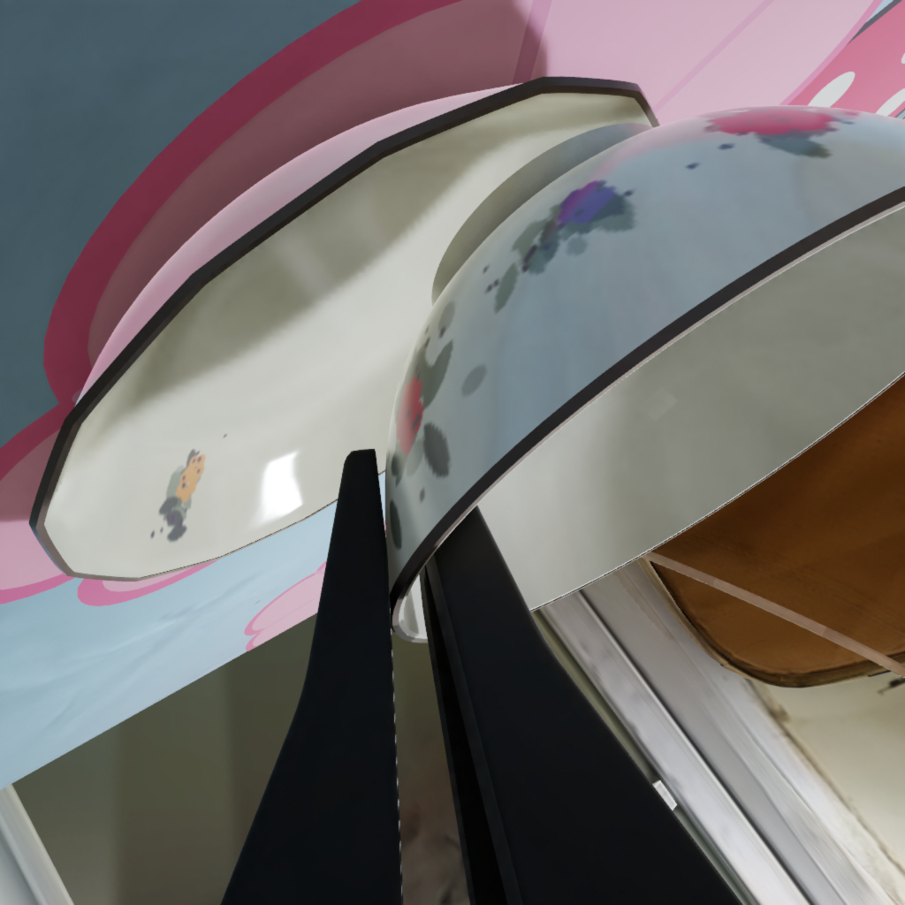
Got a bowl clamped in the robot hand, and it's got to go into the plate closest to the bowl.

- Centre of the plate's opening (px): (384, 375)
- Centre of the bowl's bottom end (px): (555, 242)
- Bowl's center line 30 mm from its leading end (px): (679, 408)
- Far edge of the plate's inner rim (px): (454, 418)
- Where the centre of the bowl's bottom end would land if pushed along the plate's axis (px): (528, 210)
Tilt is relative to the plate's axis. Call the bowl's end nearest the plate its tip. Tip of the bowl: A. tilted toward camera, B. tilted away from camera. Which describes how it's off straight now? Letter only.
B
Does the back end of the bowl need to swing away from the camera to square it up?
Yes
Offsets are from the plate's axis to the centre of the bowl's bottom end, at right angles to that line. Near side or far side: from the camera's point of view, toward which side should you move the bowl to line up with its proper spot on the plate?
Far side
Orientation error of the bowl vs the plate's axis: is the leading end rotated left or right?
Right
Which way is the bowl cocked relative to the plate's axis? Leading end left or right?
Right
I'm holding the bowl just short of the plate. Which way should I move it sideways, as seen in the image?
Left.
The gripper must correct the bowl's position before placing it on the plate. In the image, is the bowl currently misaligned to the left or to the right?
To the right
